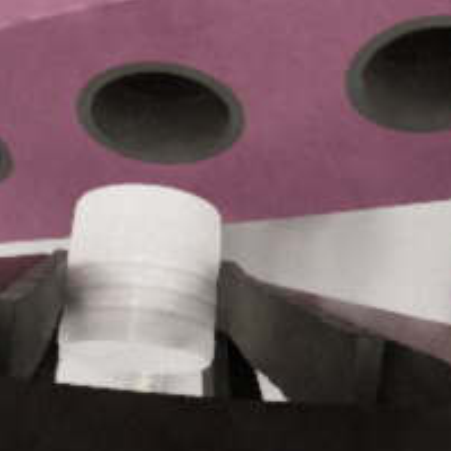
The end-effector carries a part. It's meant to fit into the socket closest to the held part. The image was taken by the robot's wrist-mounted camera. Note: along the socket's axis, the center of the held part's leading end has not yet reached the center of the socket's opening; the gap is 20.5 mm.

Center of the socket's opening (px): (160, 117)
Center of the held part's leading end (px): (148, 215)
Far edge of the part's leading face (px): (145, 241)
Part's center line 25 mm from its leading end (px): (134, 357)
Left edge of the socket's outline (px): (90, 109)
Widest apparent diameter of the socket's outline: 141 px
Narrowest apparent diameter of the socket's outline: 84 px
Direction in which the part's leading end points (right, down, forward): [0.08, -0.88, 0.46]
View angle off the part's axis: 67°
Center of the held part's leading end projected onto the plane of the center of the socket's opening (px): (159, 120)
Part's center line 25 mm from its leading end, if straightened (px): (132, 353)
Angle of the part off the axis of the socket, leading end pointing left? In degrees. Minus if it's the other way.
1
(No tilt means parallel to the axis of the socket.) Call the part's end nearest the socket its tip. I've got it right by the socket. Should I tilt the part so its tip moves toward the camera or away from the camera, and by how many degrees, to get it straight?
Tip away from the camera, 6°
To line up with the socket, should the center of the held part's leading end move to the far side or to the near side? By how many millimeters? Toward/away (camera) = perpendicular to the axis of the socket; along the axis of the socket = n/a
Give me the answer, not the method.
Near side, 0.8 mm
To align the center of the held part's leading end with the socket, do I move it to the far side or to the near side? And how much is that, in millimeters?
Near side, 0.8 mm
